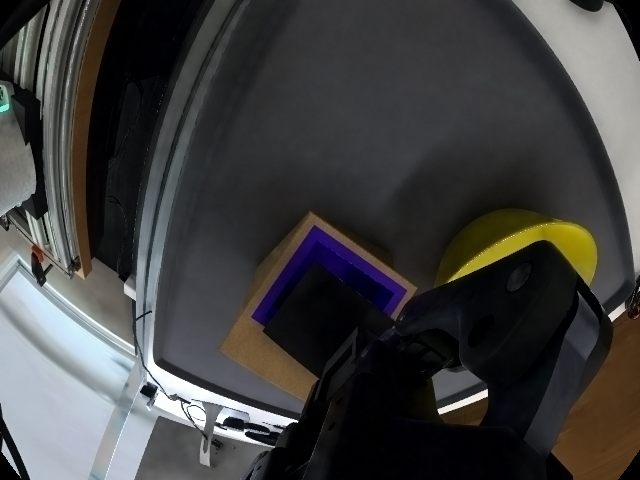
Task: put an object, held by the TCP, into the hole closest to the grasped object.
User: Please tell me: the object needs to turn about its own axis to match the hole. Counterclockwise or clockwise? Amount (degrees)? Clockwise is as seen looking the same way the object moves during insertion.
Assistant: 2 degrees counterclockwise
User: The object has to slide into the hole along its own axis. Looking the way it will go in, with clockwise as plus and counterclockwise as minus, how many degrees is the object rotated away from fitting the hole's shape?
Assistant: +2°
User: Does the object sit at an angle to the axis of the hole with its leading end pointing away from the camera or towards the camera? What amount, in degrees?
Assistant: 8 degrees away
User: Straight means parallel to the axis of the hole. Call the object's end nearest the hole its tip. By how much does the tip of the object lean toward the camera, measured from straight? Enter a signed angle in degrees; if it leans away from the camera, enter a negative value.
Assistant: -8°
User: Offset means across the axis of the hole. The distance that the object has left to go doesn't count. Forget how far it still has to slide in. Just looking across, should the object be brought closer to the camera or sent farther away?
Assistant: closer
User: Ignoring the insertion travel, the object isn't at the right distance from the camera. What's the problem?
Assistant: It's too far from the camera.
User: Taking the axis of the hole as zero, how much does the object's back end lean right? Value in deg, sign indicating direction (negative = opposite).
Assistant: -10
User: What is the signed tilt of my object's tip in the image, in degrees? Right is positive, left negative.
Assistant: 10°
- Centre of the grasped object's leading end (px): (326,326)
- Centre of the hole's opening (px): (331,305)
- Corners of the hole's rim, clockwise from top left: (317,239), (395,293), (343,363), (264,315)
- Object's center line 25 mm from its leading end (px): (320,339)
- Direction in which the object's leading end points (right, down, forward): [0.15, 0.06, 0.99]
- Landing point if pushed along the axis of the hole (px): (325,321)
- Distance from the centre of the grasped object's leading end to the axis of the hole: 11.4 mm
